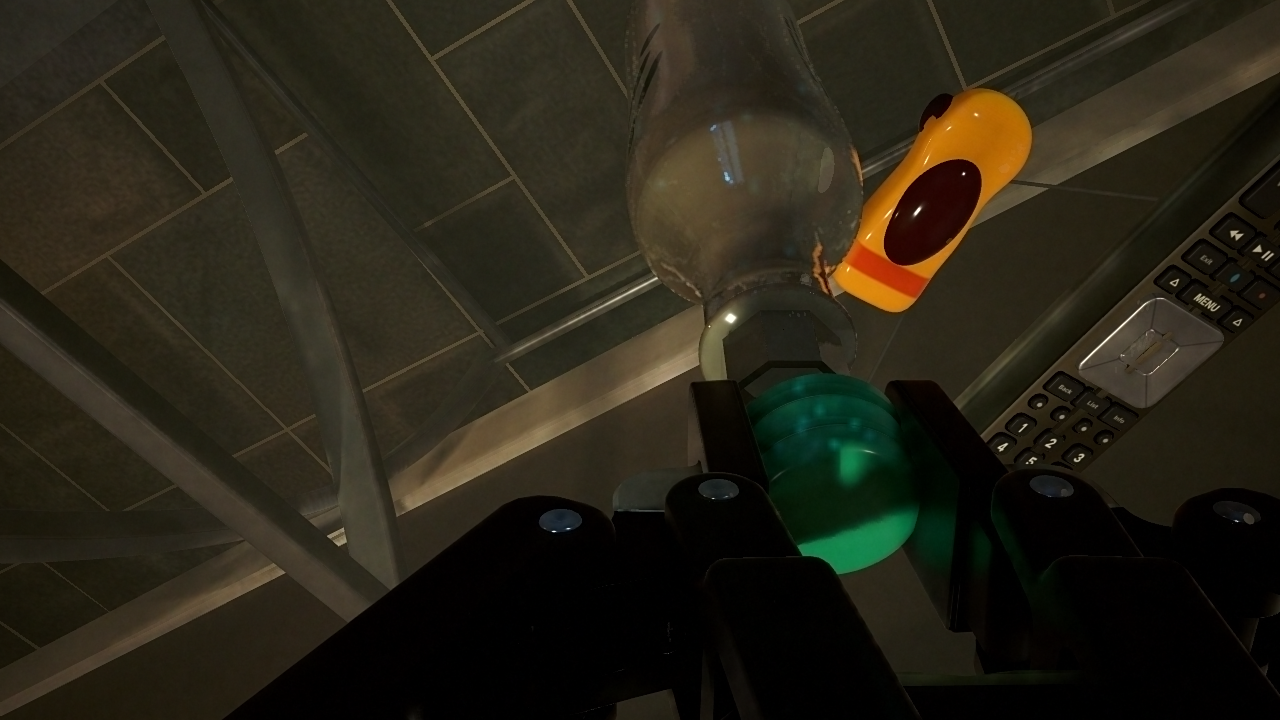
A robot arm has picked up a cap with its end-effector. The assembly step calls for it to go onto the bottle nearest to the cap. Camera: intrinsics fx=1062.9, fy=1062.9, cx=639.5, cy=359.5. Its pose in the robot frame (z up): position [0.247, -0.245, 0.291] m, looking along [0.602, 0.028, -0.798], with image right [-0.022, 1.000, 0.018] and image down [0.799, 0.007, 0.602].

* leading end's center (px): [814, 439]
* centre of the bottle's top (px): [789, 410]
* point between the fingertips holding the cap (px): [808, 434]
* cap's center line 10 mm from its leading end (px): [825, 483]
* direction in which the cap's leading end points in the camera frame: [-0.02, -0.58, 0.81]
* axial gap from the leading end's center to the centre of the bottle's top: 6 mm
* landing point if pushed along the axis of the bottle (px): [809, 415]
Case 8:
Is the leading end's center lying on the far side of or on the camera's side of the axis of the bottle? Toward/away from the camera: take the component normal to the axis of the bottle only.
far side
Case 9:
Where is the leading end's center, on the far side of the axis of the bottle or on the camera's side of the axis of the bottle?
far side
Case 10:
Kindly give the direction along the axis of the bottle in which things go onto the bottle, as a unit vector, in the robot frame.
[0.00, 0.00, -1.00]
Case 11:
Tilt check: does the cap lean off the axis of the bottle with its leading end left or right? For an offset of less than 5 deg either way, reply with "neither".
neither
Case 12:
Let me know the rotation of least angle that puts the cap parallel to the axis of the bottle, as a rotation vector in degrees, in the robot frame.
[0, 1, 0]
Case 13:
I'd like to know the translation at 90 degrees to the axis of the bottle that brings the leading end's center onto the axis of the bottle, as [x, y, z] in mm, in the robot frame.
[-0.9, -3.2, 0.0]
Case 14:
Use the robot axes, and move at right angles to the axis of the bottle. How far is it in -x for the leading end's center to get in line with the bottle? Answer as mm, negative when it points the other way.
1
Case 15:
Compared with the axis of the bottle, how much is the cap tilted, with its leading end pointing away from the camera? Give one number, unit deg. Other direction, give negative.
1
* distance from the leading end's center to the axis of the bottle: 3 mm
